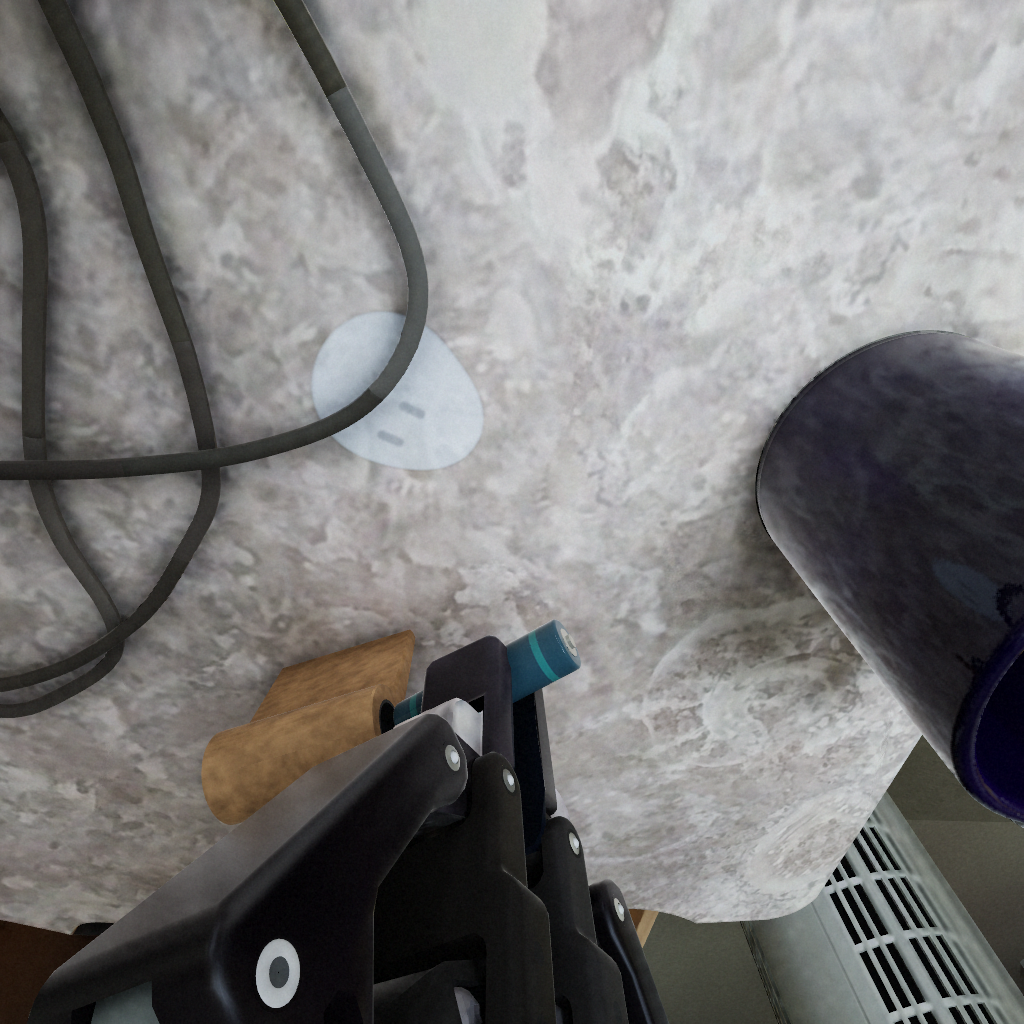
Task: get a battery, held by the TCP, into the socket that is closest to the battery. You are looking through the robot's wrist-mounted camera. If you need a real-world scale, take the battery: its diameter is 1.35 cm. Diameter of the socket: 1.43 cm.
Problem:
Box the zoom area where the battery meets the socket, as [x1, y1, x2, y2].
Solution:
[330, 580, 600, 850]
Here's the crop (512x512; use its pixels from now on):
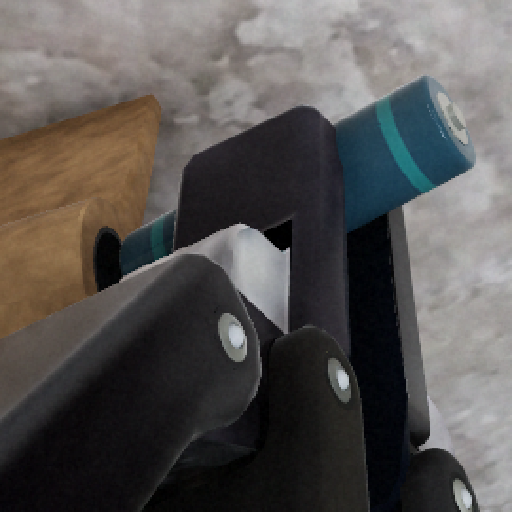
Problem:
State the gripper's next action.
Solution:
Tilt the battery's back end 10 degrees down in the image and 10 degrees away from the camera, pivoting on its leading end. Shift the battery 1 mm up in the image and 3 mm away from the camera. Then slide it straight in.
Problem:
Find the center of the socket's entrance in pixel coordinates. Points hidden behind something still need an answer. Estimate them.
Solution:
[116, 283]
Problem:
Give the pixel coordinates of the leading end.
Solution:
[145, 280]
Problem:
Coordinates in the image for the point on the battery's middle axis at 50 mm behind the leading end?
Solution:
[456, 116]
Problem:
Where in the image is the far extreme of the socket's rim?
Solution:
[133, 278]
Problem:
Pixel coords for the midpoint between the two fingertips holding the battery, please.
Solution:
[293, 179]
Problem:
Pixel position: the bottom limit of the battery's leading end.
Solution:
[164, 328]
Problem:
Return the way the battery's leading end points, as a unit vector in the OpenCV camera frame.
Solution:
[-0.84, 0.50, 0.20]
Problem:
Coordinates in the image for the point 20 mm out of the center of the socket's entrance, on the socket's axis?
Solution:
[250, 244]
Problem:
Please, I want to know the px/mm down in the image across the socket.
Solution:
7.3
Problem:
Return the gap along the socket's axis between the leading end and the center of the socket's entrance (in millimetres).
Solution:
5 mm
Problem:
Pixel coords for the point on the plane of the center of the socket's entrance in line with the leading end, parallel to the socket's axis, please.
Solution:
[111, 290]
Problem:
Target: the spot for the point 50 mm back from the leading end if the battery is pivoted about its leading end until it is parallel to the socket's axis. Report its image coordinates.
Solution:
[491, 180]
